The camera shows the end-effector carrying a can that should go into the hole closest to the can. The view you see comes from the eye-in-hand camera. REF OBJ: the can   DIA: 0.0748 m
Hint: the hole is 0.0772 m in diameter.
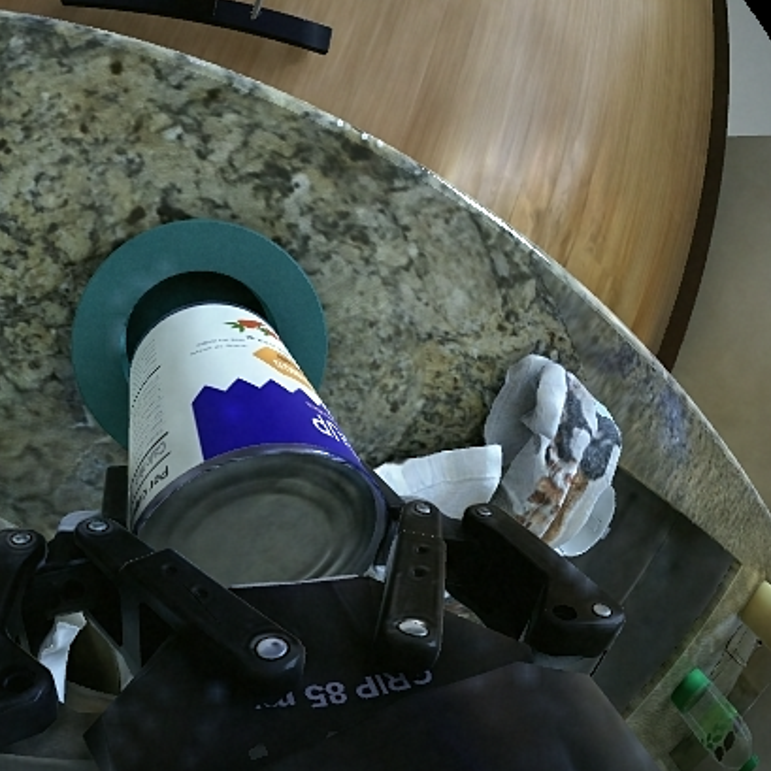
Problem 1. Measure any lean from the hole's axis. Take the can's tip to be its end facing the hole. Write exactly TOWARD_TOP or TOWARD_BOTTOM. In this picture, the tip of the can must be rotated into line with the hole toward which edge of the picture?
TOWARD_BOTTOM

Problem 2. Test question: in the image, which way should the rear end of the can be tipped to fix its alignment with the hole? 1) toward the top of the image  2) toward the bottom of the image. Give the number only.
1

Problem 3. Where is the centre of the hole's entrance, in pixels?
[200, 351]

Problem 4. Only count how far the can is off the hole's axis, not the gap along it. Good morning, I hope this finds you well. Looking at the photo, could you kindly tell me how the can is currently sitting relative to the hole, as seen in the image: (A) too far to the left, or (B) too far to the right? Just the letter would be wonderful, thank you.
B

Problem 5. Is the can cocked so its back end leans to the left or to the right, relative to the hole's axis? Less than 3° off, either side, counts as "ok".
Right

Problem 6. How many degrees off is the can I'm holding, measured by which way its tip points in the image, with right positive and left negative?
-5°

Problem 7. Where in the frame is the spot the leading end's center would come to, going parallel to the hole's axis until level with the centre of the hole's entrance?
[208, 372]

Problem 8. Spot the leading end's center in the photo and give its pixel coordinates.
[209, 377]

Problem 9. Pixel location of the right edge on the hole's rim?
[280, 352]

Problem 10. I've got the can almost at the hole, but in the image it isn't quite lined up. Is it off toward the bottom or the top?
bottom

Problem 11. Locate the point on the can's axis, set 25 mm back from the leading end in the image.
[217, 404]
